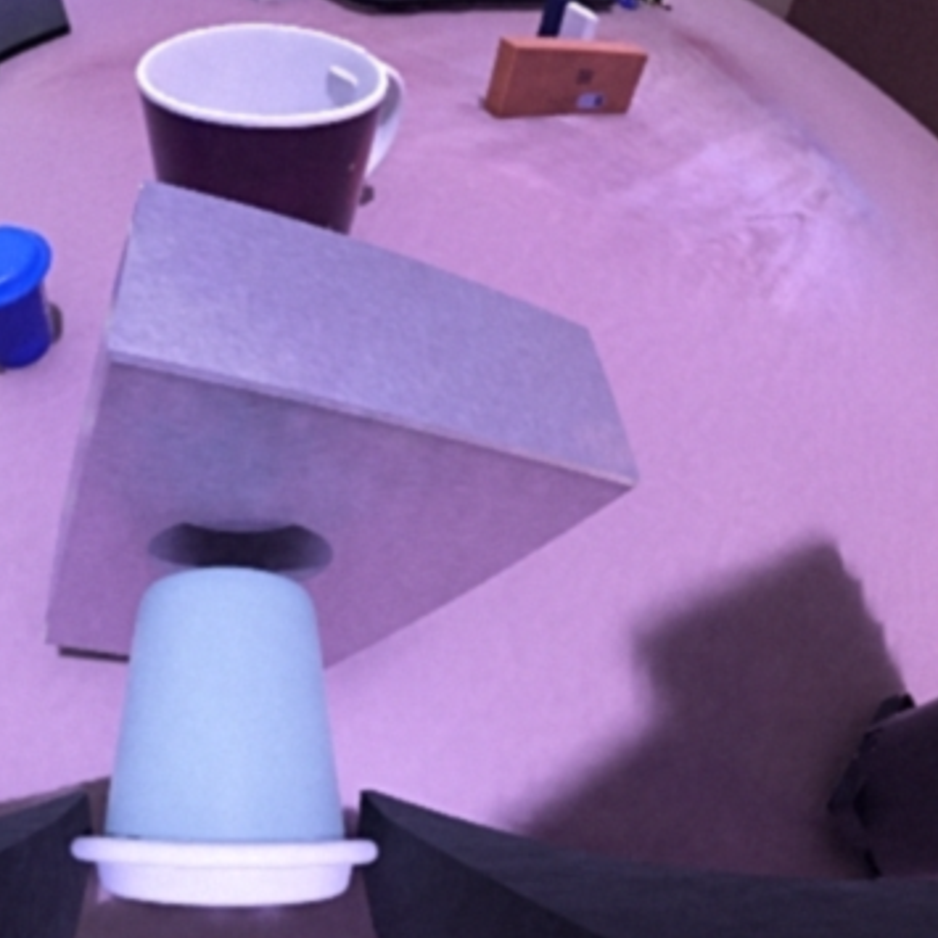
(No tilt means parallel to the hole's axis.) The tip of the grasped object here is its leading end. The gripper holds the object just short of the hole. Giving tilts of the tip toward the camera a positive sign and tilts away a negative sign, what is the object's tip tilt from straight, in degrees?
-2°

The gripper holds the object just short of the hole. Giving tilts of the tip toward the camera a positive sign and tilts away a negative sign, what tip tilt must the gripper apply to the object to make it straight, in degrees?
+2°

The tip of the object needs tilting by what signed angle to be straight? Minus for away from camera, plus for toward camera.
+2°

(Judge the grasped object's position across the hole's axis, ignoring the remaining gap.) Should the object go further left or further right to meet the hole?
right
